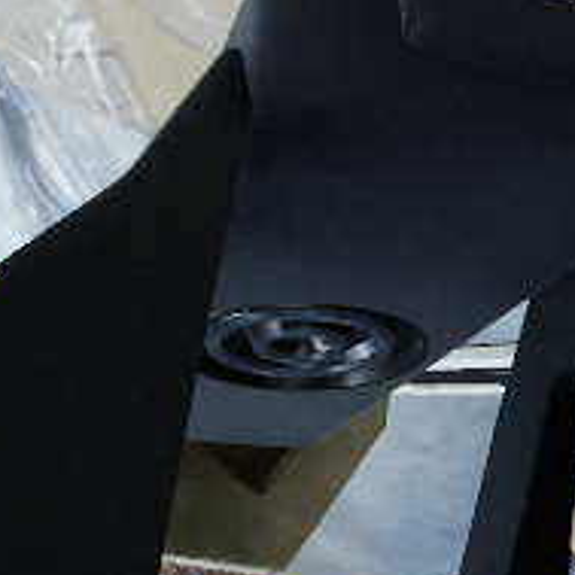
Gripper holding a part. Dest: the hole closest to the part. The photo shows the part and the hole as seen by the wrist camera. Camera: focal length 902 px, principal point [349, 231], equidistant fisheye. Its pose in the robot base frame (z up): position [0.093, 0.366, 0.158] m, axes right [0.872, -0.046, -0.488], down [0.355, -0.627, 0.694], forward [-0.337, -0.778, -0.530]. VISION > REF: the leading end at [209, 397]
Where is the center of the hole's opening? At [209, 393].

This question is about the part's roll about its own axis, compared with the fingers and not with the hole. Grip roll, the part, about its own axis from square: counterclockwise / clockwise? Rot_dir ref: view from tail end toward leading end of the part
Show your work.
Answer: Across its leading end, its midline runs from [121, 387] to [293, 405]
Square in the fingers, that would run from [126, 366] to [290, 425]
So it's rolled about 14° counterclockwise
So: Counterclockwise

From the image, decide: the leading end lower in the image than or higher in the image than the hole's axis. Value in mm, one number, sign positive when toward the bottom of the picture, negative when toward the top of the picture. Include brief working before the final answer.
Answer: Leading end at [209, 397], hole at [209, 393]
Gap along the axis ≈ 7.1 mm
Pushed straight in, it lands at [202, 404]
Its miss has a component of 11.7 px toward the bottom of the picture
Scale that way ≈ 4.39 px/mm
Offset = 11.7 / 4.39 = 2.7 mm
So: +2.7

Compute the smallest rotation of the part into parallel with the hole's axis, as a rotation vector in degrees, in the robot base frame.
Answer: [1, 0, -1]

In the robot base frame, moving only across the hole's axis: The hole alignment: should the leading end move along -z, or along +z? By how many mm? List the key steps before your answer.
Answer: Move right ≈ 1.6 mm, along [0.76, -0.39, -0.52]
Move toward the bottom of the picture ≈ -2.7 mm, along [0.46, -0.24, 0.85]
z: 1.6 × -0.52 + -2.7 × 0.85 = -3.1 mm
So: -z, 3.1 mm

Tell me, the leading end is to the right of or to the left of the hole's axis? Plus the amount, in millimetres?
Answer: Left, 1.6 mm

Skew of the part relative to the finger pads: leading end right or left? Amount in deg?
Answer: Right, 7°

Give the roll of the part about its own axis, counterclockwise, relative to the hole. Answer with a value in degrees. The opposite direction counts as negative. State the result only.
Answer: +35

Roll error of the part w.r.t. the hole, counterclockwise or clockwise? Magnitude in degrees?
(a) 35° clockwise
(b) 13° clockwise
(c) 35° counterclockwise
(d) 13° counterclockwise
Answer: c

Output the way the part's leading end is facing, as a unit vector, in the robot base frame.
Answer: [-0.45, -0.89, 0.01]

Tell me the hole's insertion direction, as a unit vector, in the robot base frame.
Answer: [-0.46, -0.89, 0.00]

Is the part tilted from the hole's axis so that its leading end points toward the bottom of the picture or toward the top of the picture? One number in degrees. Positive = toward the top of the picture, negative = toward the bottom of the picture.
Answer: -1

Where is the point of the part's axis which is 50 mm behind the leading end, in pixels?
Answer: [276, 321]

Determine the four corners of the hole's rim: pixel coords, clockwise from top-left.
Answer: [160, 289], [319, 423], [263, 499], [96, 360]

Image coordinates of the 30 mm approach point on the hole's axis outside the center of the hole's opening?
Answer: [244, 357]

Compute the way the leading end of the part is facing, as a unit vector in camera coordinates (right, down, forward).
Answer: [-0.36, 0.41, 0.84]

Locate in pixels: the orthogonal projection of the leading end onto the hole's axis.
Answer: [217, 385]

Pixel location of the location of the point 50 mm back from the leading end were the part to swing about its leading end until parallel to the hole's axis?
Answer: [277, 326]
